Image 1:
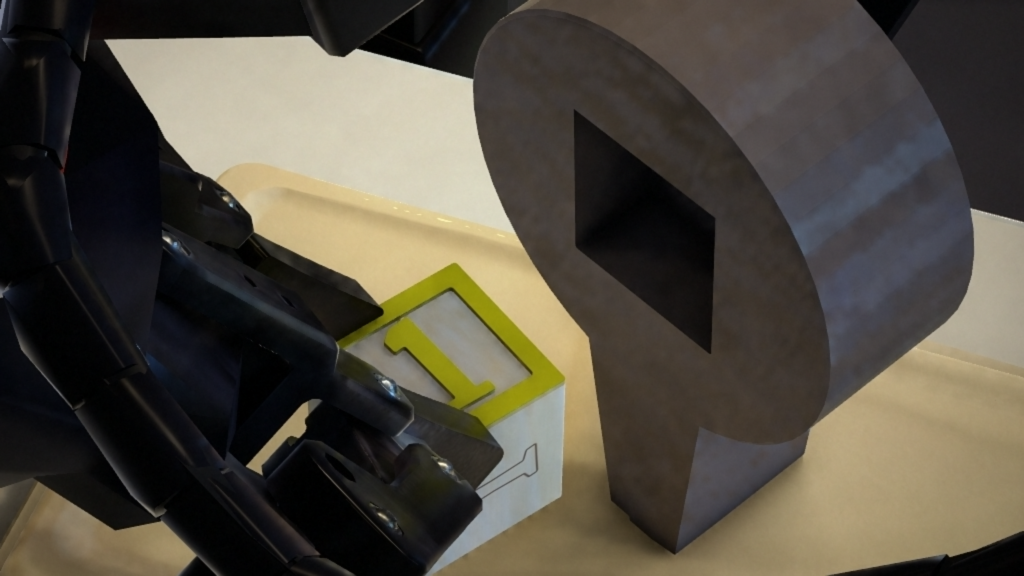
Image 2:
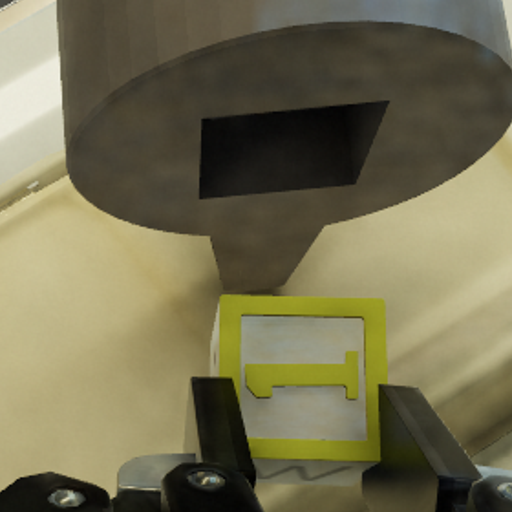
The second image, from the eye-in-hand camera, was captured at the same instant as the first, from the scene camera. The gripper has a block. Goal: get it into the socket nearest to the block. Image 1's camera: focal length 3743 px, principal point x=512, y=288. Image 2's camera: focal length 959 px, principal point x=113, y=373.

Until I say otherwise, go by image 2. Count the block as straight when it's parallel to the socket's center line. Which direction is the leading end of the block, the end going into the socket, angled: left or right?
right

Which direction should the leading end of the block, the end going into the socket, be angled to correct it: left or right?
left

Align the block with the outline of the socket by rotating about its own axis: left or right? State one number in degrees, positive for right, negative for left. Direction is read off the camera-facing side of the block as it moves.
-2

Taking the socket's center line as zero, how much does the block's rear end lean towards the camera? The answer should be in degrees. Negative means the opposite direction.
2

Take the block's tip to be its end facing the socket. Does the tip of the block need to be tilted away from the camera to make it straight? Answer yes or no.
no

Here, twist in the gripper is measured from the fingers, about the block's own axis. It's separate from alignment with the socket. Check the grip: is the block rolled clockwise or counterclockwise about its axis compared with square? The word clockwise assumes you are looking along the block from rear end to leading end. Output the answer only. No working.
Counterclockwise

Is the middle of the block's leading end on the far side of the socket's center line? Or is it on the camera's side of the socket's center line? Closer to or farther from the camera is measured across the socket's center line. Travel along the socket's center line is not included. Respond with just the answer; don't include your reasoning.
Far side

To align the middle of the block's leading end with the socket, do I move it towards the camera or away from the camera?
Towards
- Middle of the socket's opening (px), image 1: x=643, y=233
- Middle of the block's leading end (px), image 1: x=509, y=379
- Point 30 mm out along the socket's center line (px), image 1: x=504, y=334
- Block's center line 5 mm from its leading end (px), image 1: x=484, y=394
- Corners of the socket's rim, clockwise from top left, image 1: x=573, y=108, x=715, y=218, x=711, y=355, x=575, y=247
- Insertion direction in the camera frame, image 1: [0.73, -0.53, 0.42]
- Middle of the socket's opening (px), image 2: x=285, y=154
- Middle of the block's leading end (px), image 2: x=290, y=322
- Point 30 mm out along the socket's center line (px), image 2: x=304, y=308
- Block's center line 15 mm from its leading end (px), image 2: x=290, y=398
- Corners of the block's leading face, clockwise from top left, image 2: x=219, y=294, x=385, y=298, x=350, y=346, x=210, y=343
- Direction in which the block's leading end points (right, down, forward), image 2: [0.04, -0.97, 0.25]
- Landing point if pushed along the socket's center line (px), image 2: x=273, y=185
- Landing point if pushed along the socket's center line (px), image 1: x=638, y=284
